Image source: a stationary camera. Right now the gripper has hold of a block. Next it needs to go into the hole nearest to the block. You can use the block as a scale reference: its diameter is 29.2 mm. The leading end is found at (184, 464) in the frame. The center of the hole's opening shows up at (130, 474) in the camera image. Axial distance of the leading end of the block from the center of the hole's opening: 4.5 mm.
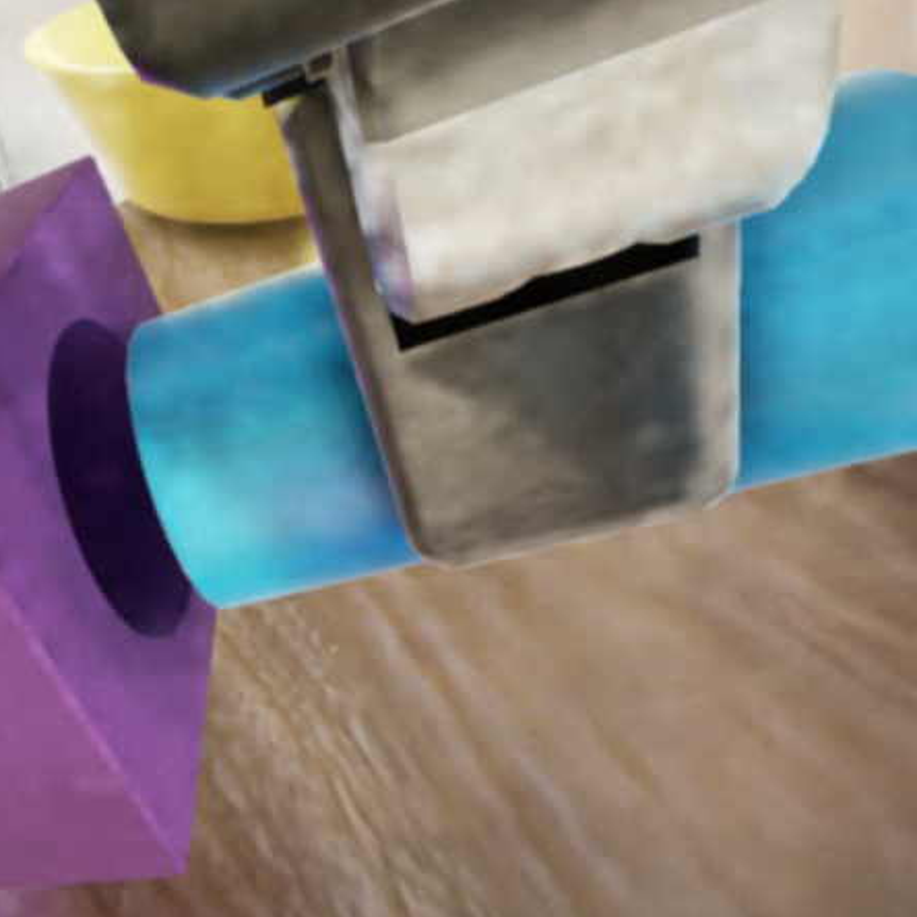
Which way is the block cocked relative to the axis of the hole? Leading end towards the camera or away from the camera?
Towards
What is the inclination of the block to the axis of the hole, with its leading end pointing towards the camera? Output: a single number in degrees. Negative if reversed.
4
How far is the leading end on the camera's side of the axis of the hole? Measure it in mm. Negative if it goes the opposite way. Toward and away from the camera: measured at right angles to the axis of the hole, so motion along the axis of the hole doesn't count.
-3.2
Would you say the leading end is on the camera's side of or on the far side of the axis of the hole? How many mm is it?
3.2 mm to the far side
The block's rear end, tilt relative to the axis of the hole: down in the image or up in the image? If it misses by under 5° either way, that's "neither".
neither
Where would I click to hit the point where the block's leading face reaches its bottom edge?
(225, 606)
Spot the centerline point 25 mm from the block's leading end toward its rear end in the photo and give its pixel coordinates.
(441, 389)
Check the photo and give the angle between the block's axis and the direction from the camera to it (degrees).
76
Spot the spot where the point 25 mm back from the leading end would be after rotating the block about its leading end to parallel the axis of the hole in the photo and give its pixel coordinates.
(444, 395)
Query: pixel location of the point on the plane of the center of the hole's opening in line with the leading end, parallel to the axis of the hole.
(143, 475)
